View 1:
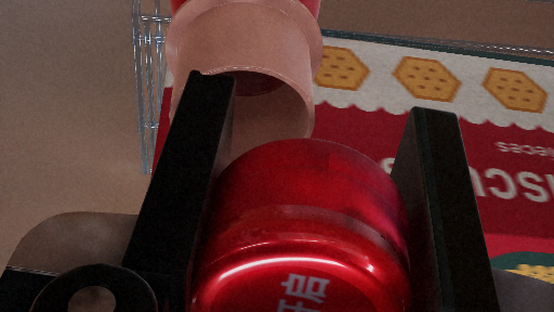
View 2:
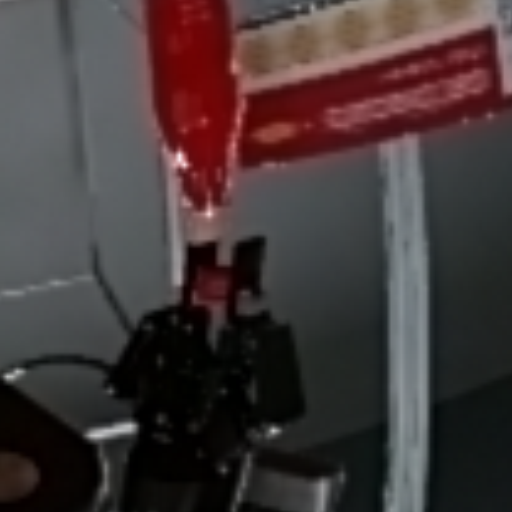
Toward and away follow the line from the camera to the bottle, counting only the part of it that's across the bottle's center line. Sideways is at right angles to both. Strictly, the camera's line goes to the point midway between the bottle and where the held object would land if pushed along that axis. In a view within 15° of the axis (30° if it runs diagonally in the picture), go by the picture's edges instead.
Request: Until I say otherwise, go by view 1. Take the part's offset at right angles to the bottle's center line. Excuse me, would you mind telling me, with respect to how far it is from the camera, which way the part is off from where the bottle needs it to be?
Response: Too far from the camera
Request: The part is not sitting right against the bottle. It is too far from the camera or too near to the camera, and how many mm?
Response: Too far from the camera, by 0.8 mm.
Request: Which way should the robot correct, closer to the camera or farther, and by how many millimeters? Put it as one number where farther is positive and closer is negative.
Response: -0.8 mm
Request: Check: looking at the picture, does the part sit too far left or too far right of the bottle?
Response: Too far right
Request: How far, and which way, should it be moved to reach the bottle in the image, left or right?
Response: 9.2 mm left
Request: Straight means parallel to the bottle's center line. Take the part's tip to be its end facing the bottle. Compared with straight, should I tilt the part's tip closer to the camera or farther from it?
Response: Closer to the camera.
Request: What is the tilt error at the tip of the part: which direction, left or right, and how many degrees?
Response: Right, 8°
